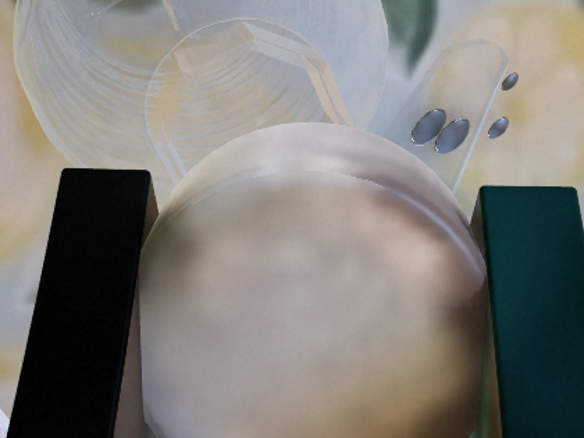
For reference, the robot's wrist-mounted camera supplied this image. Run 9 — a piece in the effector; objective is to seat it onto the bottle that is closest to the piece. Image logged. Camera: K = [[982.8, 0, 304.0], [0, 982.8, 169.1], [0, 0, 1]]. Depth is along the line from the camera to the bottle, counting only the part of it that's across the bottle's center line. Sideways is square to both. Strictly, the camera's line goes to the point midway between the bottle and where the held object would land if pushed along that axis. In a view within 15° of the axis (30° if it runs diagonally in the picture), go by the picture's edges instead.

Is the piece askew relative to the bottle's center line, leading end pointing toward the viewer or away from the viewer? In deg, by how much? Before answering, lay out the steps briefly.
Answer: Leading end at (313, 277)
10 mm back along its center line: (311, 330)
If it were straight, that would be at (340, 331)
The difference has a component of 13.6 px toward the viewer
At about 11.41 px/mm, that's 13.6 / 11.41 = 1.2 mm
Its rear end leans asin(1.2 / 10) = 7° that way, so its leading end points away from the viewer
Final answer: 7° away
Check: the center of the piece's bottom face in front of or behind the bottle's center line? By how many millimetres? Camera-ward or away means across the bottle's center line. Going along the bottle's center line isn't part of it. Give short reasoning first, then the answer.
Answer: Leading end at (313, 277), bottle at (257, 138)
Gap along the axis ≈ 30.8 mm
Pushed straight on, it lands at (256, 165)
Its miss has a component of 23.3 px away from the viewer
Scale that way ≈ 8.24 px/mm
Offset = 23.3 / 8.24 = 2.8 mm
Final answer: 2.8 mm behind
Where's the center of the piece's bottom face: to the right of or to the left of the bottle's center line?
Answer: left
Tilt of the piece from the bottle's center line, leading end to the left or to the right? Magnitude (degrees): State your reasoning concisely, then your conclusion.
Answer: Leading end at (313, 277)
10 mm back along its center line: (311, 330)
If it were straight, that would be at (340, 331)
The difference has a component of 24.9 px to the left
At about 13.14 px/mm, that's 24.9 / 13.14 = 1.9 mm
Its rear end leans asin(1.9 / 10) = 11° that way, so its leading end points to the right
Final answer: 11° right
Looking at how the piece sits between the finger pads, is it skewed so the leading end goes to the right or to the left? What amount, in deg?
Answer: 0°
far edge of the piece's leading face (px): (380, 410)
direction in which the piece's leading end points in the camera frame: [0.02, -0.30, 0.95]
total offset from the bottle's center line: 3.2 mm
